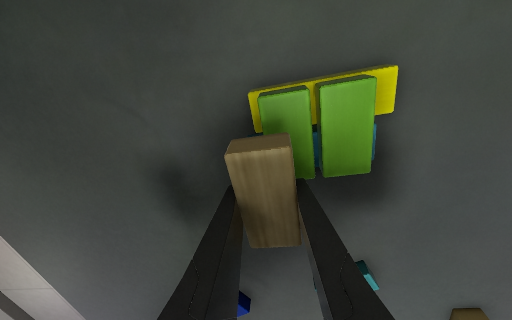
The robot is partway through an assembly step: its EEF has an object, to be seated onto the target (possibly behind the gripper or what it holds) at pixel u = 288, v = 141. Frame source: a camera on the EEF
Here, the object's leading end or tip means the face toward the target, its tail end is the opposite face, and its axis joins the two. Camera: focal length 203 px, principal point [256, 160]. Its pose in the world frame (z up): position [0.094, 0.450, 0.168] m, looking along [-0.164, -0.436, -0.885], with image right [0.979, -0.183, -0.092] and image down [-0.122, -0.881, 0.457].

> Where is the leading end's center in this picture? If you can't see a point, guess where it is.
[268, 185]
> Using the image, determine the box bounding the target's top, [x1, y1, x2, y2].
[255, 87, 316, 184]
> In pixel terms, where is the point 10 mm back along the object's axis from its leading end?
[267, 198]
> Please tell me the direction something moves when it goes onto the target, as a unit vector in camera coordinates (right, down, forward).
[0.09, -0.46, 0.88]
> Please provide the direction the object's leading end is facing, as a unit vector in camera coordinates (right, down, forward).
[0.08, -0.50, 0.86]
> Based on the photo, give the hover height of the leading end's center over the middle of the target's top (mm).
25.1
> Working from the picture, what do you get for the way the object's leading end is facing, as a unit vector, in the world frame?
[-0.01, 0.05, -1.00]
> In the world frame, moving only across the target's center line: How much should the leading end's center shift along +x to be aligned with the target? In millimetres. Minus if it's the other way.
12.7
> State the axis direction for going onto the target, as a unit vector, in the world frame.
[0.00, 0.00, -1.00]
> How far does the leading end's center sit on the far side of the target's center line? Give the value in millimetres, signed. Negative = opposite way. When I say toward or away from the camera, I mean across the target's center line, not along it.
13.1
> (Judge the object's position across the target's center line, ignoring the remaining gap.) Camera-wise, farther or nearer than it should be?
Farther
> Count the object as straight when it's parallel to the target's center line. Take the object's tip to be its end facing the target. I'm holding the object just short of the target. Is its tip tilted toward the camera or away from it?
Toward the camera.
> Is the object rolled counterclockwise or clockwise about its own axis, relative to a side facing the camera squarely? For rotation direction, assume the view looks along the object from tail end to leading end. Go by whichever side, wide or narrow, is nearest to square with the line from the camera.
Counterclockwise
